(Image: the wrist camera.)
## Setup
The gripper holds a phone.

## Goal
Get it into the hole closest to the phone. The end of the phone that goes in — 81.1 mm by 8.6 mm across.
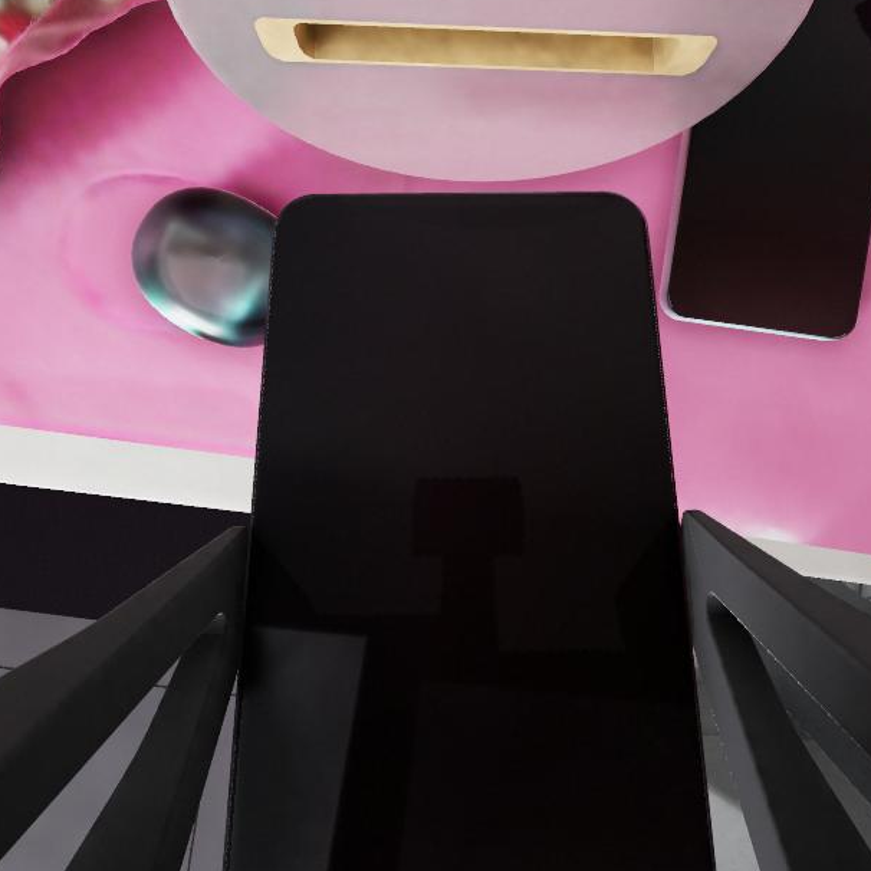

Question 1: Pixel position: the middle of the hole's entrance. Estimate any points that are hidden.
(490, 48)
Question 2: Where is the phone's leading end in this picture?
(462, 197)
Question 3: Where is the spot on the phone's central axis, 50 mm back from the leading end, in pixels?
(464, 421)
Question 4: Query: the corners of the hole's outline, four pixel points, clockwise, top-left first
(290, 22), (685, 38), (665, 72), (303, 58)
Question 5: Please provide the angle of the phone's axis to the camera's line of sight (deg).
60 deg
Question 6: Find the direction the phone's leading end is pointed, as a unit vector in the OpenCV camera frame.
[-0.02, -0.97, 0.26]
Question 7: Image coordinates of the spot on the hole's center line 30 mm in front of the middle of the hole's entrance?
(491, 175)
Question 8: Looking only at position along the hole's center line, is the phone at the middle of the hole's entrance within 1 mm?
No
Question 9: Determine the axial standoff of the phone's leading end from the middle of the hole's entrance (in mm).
32 mm
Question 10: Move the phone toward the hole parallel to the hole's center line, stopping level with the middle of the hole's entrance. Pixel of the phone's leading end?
(462, 70)
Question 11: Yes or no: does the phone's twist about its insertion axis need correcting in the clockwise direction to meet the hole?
Yes
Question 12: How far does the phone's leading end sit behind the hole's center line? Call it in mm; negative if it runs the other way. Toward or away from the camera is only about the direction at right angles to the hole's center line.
7
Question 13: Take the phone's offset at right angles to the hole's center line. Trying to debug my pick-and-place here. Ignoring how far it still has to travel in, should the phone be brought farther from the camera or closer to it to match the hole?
Closer
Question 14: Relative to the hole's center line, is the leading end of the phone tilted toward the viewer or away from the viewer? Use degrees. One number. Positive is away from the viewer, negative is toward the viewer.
5
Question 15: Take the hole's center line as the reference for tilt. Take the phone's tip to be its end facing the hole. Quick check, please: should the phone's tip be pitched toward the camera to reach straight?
Yes
